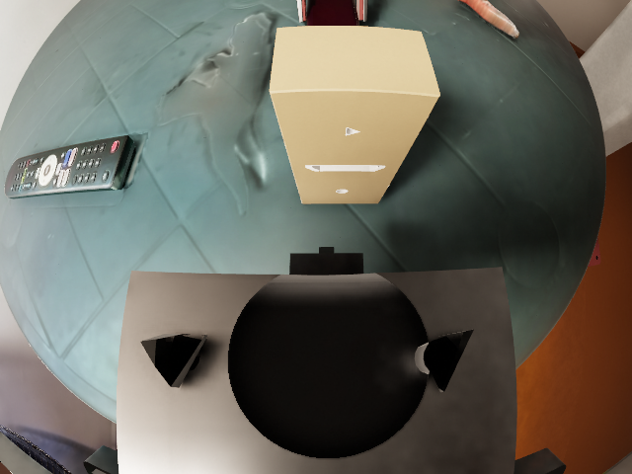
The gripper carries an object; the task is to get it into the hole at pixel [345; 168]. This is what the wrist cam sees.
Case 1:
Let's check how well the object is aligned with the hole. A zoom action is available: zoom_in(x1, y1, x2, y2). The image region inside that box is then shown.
zoom_in(250, 100, 430, 280)
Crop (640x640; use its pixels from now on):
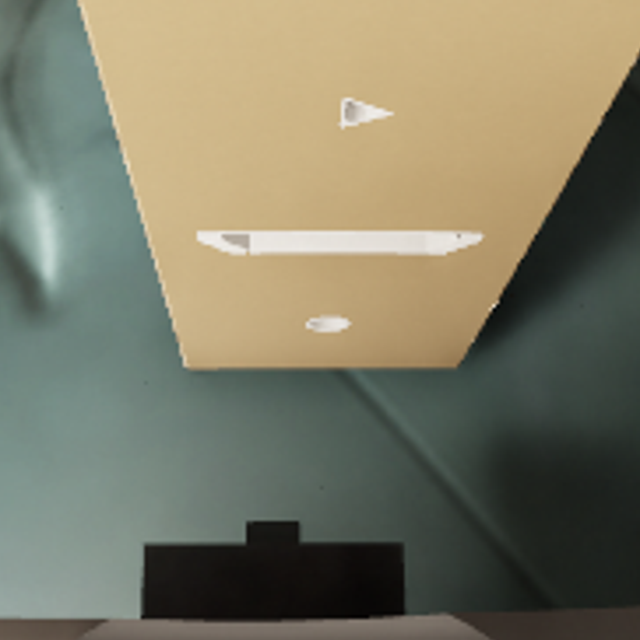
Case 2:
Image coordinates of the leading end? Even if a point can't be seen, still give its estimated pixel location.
[273, 523]
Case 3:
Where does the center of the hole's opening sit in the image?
[340, 242]
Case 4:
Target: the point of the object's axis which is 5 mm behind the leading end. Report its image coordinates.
[273, 566]
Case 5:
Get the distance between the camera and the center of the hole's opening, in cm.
13.4 cm
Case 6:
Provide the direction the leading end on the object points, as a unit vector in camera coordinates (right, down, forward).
[0.01, -0.94, 0.34]
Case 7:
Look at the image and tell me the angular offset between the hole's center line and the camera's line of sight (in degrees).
66°
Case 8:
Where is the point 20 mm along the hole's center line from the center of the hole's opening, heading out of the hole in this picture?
[344, 388]
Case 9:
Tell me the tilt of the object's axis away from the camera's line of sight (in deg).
72°
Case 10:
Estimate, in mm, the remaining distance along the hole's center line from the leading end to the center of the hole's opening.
38.3 mm
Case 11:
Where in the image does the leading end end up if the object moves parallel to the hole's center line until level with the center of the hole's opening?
[270, 213]
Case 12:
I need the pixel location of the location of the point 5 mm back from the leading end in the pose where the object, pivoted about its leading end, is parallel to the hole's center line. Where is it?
[273, 567]
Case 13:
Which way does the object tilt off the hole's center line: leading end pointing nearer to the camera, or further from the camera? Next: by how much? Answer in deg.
Further, 10°
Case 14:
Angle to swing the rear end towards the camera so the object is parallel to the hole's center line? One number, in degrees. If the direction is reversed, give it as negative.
-10
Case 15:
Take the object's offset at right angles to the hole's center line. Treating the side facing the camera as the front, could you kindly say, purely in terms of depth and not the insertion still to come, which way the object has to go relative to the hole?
Toward the back
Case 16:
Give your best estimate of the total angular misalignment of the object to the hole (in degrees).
10°
